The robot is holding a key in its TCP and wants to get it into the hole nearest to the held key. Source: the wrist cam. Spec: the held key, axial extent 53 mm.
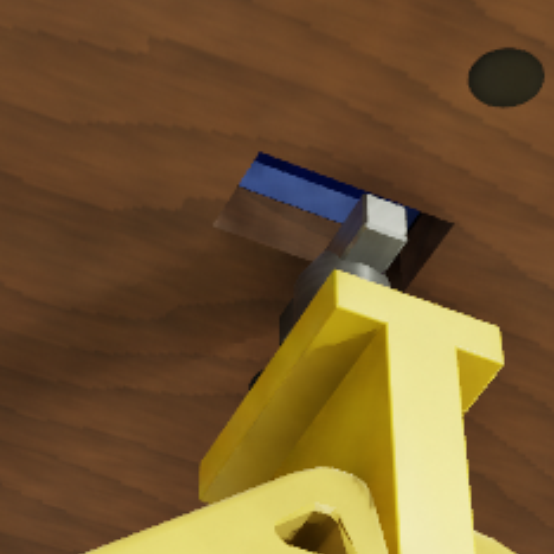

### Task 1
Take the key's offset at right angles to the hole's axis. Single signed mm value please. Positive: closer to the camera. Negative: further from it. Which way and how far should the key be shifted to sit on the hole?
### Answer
2.7
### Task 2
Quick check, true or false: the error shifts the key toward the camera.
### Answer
False
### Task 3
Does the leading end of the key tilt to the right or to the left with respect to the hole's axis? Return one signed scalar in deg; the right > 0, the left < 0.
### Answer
0
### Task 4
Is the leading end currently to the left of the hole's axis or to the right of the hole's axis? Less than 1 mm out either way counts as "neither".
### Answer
neither
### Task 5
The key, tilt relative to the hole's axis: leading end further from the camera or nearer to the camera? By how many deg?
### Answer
1 degree further
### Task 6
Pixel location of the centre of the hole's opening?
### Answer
[333, 224]
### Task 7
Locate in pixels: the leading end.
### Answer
[341, 262]
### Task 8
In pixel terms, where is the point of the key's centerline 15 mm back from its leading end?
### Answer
[345, 398]
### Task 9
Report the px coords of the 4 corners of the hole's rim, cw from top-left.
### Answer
[259, 152], [452, 224], [402, 291], [214, 224]
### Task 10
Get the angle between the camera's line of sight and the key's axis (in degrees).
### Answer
44
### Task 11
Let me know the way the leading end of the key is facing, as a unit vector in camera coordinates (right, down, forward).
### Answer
[0.00, -0.60, 0.80]
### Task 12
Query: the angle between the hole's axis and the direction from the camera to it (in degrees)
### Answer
43
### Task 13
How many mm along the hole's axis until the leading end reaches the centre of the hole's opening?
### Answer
1.8 mm
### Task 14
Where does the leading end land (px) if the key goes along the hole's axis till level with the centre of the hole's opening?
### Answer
[340, 247]
